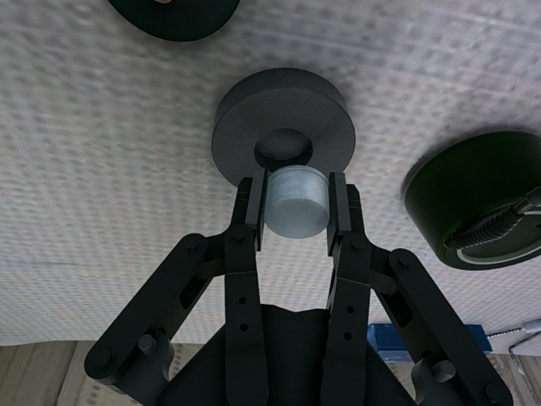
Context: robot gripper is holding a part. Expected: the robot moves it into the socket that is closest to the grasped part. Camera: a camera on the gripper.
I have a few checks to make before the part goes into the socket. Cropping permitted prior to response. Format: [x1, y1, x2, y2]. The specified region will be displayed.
[230, 80, 410, 260]
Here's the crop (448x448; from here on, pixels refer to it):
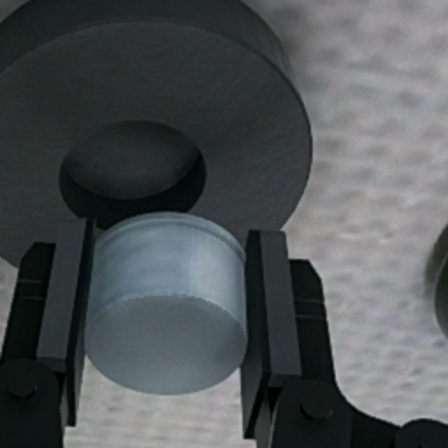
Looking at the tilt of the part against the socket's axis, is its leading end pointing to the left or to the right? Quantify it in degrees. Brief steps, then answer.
Leading end at (167, 271)
20 mm back along its center line: (164, 344)
If it were straight, that would be at (175, 345)
The difference has a component of 11.0 px to the left
At about 5.1 px/mm, that's 11.0 / 5.1 = 2.2 mm
Its tail end leans asin(2.2 / 20) = 6° that way, so its leading end points to the right
Answer: Right, 6°
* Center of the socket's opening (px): (132, 180)
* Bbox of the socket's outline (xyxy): [58, 120, 206, 233]
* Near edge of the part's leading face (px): (162, 211)
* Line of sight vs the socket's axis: 41°
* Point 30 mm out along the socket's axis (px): (140, 273)
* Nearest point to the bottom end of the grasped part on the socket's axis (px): (140, 273)
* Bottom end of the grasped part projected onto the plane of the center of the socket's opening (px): (156, 178)
